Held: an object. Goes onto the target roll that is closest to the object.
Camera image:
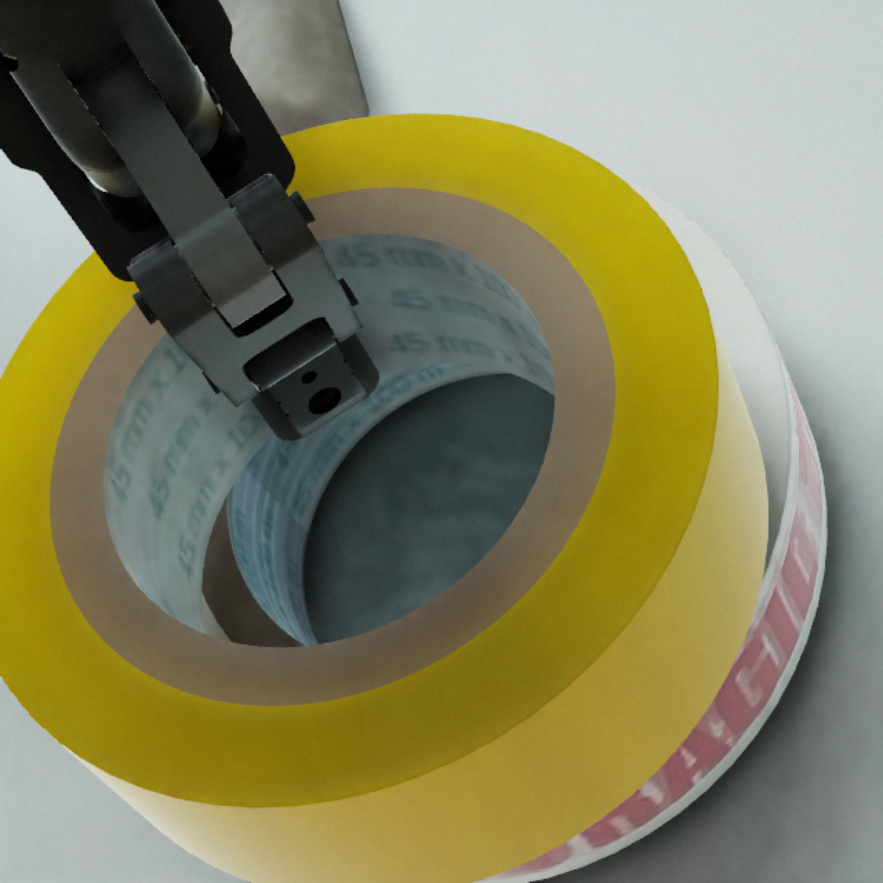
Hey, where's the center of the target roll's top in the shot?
[418, 469]

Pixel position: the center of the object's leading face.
[404, 548]

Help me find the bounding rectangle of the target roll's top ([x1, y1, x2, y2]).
[81, 146, 792, 838]

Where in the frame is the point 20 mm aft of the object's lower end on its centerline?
[366, 493]

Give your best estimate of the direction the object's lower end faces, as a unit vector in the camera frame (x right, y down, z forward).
[0.31, 0.50, 0.81]

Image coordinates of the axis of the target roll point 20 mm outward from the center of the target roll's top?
[383, 425]

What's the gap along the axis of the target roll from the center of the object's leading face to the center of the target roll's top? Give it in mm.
15.6 mm

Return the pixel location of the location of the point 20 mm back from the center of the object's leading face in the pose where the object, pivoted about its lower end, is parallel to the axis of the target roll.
[365, 505]

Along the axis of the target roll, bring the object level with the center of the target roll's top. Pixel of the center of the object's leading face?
[432, 578]

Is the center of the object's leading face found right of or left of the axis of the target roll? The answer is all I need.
Right

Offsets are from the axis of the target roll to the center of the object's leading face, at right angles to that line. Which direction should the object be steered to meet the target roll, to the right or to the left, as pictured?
It should be steered to the left.

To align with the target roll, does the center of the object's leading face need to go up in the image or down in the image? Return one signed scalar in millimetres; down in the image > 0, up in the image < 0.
-22.4

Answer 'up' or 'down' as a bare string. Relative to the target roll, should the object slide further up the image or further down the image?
up

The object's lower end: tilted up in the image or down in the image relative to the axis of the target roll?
Down

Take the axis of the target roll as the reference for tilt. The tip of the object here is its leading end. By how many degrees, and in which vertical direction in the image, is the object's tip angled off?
6° down

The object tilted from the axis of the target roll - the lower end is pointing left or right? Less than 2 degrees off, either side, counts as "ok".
ok
